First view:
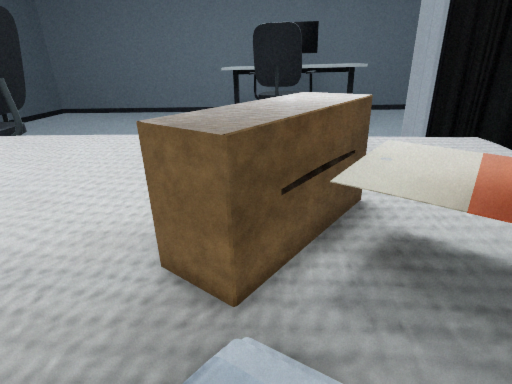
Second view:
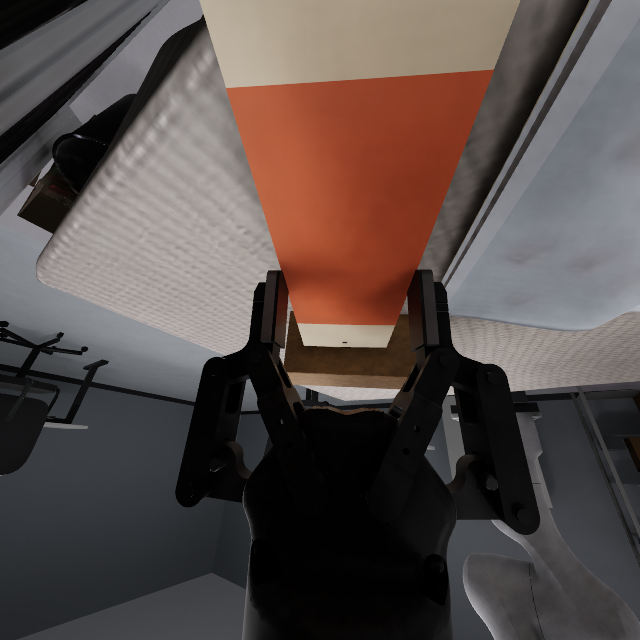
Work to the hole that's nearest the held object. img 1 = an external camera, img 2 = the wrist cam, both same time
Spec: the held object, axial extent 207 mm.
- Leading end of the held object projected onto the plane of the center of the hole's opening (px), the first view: x=326, y=150
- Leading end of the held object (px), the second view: x=344, y=346
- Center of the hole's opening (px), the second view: x=344, y=345
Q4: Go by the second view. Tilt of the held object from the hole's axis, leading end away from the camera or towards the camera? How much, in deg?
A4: Towards, 1.8 deg
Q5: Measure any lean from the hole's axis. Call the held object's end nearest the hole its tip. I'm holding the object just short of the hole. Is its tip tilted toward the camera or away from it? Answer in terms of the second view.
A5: Toward the camera.
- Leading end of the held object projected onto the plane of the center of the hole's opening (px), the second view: x=343, y=353
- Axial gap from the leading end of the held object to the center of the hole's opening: 17.3 mm
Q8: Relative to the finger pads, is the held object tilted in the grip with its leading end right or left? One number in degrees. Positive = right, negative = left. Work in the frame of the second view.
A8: -0.1
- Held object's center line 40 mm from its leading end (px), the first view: x=480, y=177
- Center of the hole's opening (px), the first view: x=324, y=167
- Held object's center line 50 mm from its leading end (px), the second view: x=345, y=315
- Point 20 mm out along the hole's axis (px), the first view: x=368, y=175
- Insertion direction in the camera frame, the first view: [-0.78, -0.22, 0.58]
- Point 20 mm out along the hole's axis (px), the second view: x=345, y=336
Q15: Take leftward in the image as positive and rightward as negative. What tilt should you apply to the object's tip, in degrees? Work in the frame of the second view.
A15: 2.1°
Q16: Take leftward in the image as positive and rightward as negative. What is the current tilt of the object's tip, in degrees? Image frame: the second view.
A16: -2.1°
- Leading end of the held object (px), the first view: x=364, y=156
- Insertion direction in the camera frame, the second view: [0.04, 0.47, 0.88]
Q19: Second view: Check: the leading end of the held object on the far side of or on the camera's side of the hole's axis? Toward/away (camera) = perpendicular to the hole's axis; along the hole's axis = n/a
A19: Camera's side
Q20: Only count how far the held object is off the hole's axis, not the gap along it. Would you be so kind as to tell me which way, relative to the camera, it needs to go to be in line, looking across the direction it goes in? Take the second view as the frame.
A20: Away from the camera
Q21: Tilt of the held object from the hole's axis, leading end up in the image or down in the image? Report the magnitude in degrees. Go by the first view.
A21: Up, 1.3 deg
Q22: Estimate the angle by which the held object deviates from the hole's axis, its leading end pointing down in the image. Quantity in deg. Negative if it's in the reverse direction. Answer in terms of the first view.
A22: -1.3
